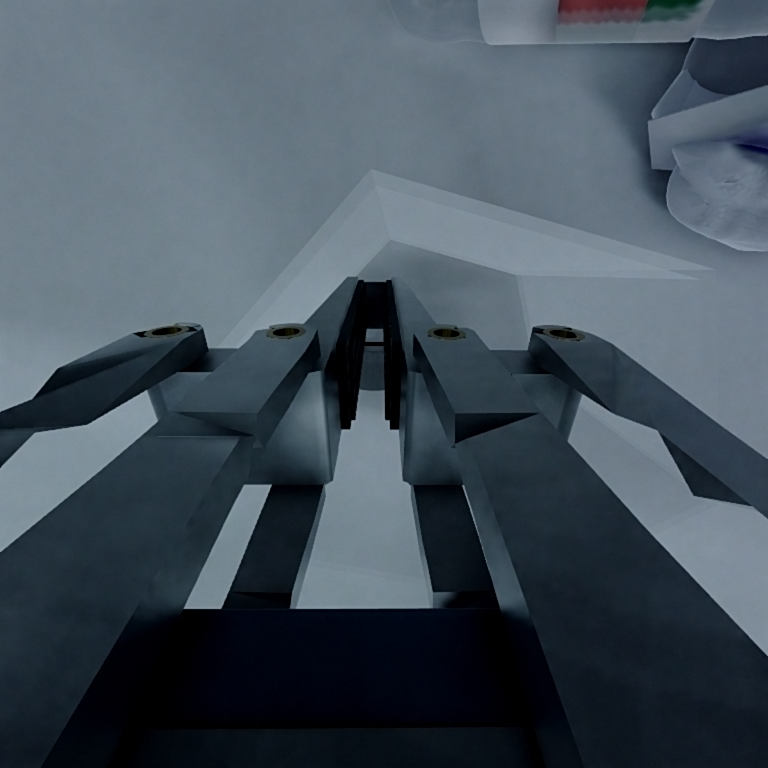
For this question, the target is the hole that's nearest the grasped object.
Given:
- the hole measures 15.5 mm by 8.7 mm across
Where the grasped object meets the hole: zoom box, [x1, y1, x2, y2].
[310, 250, 430, 370]
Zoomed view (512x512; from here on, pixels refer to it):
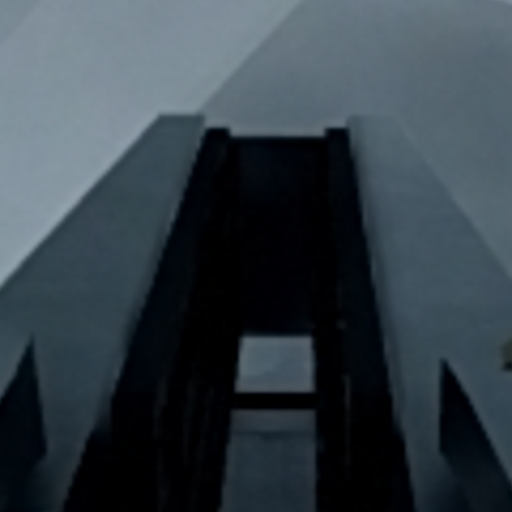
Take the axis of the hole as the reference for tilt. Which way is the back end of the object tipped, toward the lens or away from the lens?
Away from the lens
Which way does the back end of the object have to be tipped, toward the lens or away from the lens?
Toward the lens
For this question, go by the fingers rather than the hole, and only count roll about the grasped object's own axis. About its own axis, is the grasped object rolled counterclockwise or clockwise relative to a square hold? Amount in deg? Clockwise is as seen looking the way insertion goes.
0°
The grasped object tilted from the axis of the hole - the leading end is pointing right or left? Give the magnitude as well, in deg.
1° left
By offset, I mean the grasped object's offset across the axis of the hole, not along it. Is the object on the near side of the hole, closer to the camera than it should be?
Yes
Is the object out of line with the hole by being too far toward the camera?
Yes
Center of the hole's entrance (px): (279, 400)
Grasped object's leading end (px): (278, 336)
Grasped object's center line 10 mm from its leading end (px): (278, 233)
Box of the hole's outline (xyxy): [201, 392, 354, 409]
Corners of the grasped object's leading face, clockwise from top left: (202, 335), (353, 335), (351, 337), (207, 337)
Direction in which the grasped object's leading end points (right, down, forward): [0.00, 0.99, 0.14]
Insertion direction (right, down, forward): [0.00, 0.95, 0.32]
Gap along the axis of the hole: 0.007 m
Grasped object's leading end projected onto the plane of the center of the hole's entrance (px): (279, 407)
